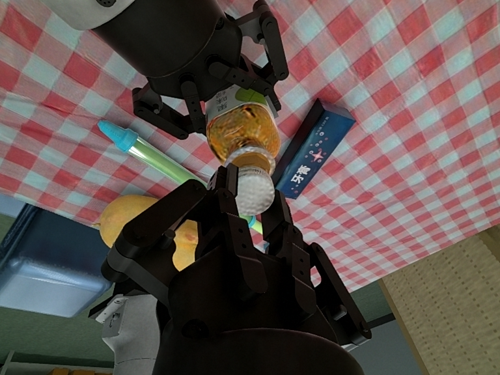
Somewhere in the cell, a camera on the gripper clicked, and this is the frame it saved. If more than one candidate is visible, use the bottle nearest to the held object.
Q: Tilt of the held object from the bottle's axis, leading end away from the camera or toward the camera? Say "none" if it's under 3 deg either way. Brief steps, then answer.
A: If it were straight, the held object would be seen about 45° from end-on
It's seen about 30° from end-on
Its tail end leans 45 - 30 = 15° toward the camera, so its leading end points away from the camera
=> away
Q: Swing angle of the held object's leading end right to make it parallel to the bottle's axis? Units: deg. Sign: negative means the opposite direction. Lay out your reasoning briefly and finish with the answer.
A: Leading end at (249, 187)
10 mm back along its center line: (250, 193)
If it were straight, that would be at (250, 196)
The difference has a component of 0.1 px left
At about 1.38 px/mm, that's 0.1 / 1.38 = 0.1 mm
Its tail end leans asin(0.1 / 10) = 1° that way, so its leading end points right
=> -1
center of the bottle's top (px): (251, 177)
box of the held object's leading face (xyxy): [225, 165, 272, 206]
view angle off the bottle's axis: 43 deg
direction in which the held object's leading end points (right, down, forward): [-0.08, -0.50, 0.87]
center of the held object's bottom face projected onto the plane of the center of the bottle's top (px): (247, 177)
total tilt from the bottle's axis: 15 deg
